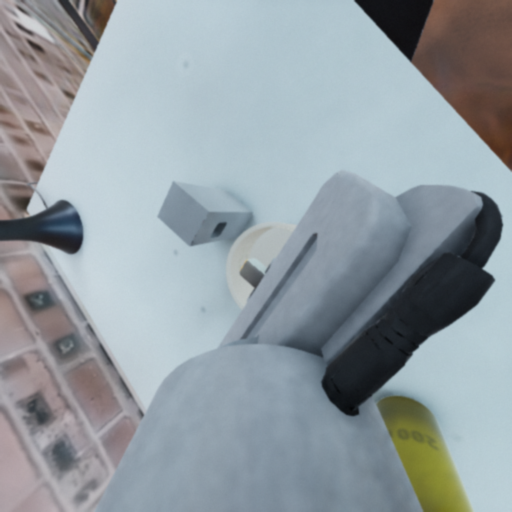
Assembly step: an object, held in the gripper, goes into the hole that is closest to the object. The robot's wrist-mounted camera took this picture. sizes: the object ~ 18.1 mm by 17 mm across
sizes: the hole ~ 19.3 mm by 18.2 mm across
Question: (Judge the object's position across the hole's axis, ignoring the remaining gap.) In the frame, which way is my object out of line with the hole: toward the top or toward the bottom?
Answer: bottom
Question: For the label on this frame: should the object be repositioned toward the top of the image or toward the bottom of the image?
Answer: Top
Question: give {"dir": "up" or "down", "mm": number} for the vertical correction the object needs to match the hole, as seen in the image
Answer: {"dir": "up", "mm": 8.1}
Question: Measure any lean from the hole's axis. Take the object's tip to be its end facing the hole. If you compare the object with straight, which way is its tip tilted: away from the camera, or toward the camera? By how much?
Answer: Away from the camera, 7.5 degrees
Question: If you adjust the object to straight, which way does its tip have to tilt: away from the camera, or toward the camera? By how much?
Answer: Toward the camera, 7.5 degrees
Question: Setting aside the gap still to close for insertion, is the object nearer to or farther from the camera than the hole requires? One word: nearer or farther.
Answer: nearer
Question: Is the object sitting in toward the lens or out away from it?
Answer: in
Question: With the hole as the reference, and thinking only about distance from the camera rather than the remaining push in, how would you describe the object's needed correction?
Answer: Further from the camera
